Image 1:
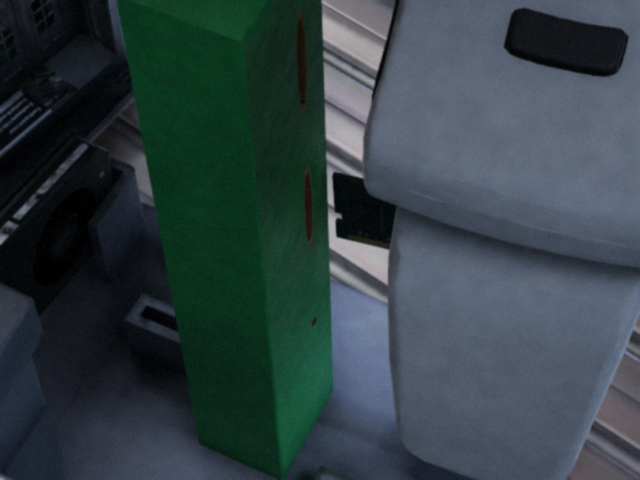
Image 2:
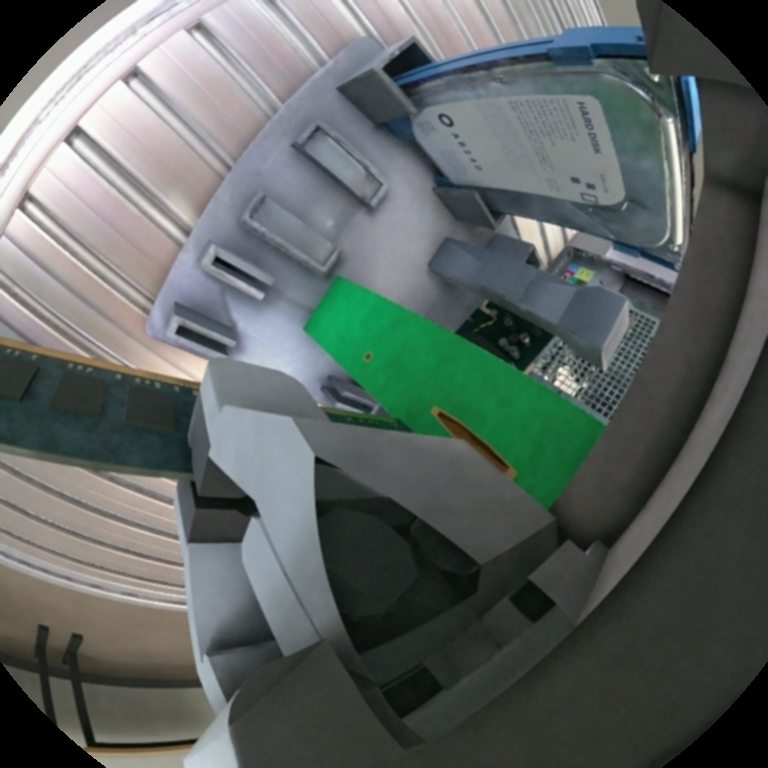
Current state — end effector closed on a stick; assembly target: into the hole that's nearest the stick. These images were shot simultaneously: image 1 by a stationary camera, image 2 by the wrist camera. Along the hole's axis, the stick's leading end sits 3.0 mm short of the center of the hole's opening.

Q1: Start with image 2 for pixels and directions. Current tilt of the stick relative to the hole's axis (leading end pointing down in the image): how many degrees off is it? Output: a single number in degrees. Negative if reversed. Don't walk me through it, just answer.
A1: -8
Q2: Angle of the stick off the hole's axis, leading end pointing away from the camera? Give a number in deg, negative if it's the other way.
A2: -1
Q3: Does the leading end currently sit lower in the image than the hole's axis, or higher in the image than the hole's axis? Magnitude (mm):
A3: 6.4 mm lower
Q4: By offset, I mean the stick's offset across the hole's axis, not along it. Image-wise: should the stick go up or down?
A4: Up
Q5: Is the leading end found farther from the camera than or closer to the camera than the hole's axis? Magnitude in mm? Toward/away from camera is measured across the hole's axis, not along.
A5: 13.4 mm farther
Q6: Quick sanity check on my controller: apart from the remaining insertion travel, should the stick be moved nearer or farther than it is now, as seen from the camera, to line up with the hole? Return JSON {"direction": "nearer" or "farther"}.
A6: {"direction": "nearer"}
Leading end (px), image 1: (334,205)
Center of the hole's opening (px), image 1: (308,207)
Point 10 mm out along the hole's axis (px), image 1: (340,220)
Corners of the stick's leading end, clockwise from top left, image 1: (333,172), (337,232), (336,236), (331,176)
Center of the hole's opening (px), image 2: (470,440)
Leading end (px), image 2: (426,445)
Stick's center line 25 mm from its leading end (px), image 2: (372,441)
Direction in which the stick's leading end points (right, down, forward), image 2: [0.68, 0.18, 0.71]
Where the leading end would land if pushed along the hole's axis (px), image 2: (430,447)
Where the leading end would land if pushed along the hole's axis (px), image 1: (325,201)
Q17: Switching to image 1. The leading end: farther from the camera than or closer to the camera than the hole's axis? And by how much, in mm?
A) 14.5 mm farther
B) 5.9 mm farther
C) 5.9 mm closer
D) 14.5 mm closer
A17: A
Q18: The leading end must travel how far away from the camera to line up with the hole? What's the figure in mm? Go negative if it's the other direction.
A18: -14.5
